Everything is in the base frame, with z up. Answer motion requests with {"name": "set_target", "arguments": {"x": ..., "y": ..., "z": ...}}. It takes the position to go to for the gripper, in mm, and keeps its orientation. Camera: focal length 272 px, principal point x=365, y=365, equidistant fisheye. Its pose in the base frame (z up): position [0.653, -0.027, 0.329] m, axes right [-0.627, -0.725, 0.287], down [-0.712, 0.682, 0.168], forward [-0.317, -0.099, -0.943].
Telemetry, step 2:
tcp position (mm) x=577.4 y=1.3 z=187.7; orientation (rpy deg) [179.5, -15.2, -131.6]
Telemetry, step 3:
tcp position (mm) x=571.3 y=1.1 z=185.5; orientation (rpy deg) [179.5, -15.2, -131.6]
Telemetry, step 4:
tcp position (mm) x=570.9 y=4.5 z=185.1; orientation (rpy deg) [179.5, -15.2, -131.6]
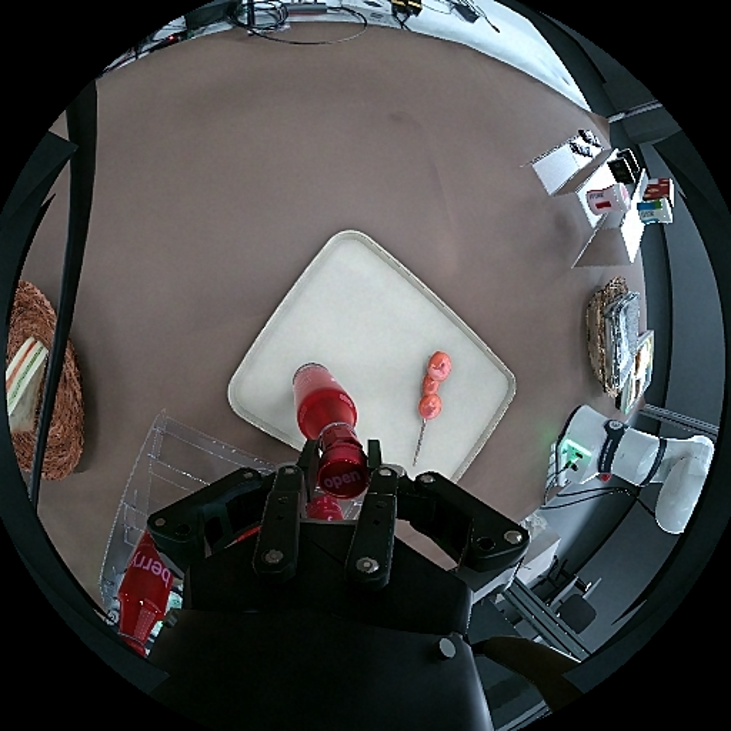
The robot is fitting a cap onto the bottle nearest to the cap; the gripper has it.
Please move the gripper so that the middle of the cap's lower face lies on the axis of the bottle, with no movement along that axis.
{"name": "set_target", "arguments": {"x": 573.9, "y": 0.5, "z": 185.1}}
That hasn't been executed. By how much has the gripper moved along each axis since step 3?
x=-0.4 y=3.4 z=-0.4
